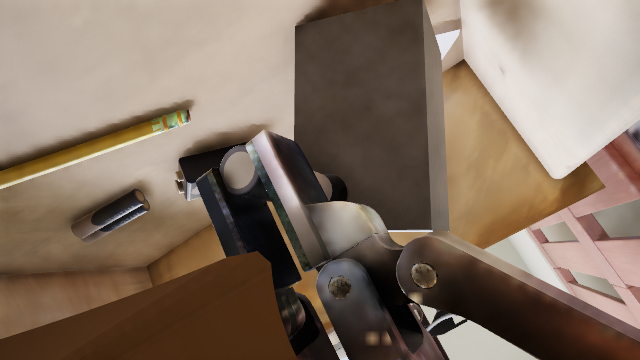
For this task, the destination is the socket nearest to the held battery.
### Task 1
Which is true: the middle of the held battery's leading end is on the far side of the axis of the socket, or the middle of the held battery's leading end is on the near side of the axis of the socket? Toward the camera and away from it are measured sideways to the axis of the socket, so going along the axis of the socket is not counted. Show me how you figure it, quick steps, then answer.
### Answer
Leading end at (317, 191), socket at (327, 194)
Gap along the axis ≈ 2.5 mm
Pushed straight in, it lands at (319, 192)
Its miss has a component of 8.3 px to the far side
Scale that way ≈ 2.32 px/mm
Offset = 8.3 / 2.32 = 3.6 mm
=> Far side
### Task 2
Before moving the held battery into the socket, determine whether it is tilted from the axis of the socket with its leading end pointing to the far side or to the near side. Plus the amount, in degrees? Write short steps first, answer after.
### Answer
Leading end at (317, 191)
50 mm back along its center line: (239, 170)
If it were straight, that would be at (240, 173)
The difference has a component of 1.3 px to the far side
At about 2.97 px/mm, that's 1.3 / 2.97 = 0.4 mm
Its rear end leans asin(0.4 / 50) = 0° that way
=> 0°
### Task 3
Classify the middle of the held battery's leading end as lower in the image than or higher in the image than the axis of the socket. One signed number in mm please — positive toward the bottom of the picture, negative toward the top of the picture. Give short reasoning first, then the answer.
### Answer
Leading end at (317, 191), socket at (327, 194)
Gap along the axis ≈ 2.5 mm
Pushed straight in, it lands at (319, 192)
Its miss has a component of 0.4 px toward the top of the picture
Scale that way ≈ 2.55 px/mm
Offset = 0.4 / 2.55 = 0.2 mm
=> -0.2
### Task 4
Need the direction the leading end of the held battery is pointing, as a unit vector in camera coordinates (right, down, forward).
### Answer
[0.42, 0.14, 0.90]
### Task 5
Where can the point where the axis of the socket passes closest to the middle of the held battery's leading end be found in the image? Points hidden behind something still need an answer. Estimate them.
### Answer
(325, 194)
